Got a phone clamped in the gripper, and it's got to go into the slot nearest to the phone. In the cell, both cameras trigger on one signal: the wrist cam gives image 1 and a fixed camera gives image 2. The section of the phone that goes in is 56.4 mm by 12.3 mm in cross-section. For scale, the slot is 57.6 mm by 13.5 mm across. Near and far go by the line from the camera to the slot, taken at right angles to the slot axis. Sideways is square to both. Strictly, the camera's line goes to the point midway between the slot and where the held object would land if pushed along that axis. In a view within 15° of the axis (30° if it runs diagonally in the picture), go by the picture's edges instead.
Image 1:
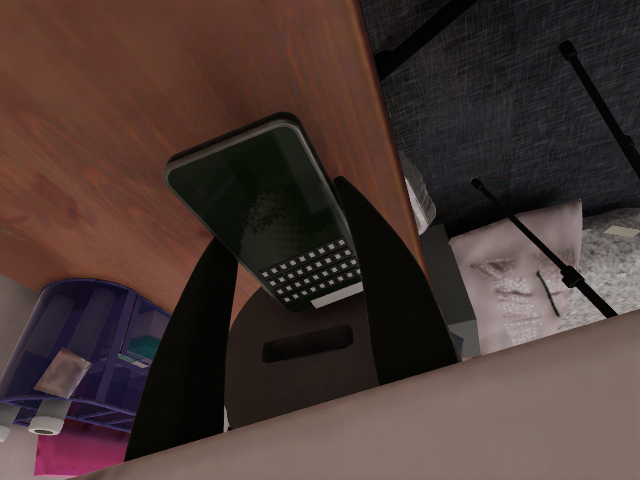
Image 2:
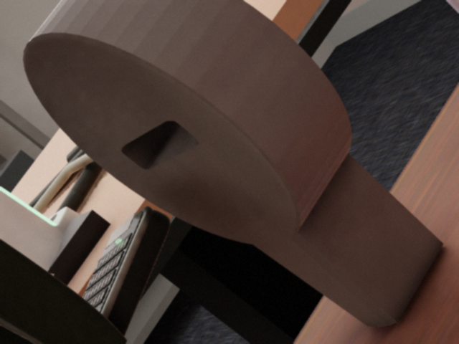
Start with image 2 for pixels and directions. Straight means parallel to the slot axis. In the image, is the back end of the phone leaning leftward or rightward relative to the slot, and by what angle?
Rightward, 11.2°
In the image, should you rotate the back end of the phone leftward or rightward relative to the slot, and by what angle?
Leftward, 11.2°
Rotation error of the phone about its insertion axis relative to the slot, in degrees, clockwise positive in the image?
-5.6
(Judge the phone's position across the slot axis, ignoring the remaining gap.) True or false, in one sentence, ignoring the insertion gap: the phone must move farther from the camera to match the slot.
False, it must not move farther from the camera.
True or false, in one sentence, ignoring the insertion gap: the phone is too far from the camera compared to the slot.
True, it is too far from the camera.
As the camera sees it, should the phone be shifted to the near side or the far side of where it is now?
the near side
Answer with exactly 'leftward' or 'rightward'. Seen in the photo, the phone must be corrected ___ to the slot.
leftward
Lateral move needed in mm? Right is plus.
-11.4 mm
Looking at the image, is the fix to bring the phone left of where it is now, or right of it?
The fix is to bring it left.
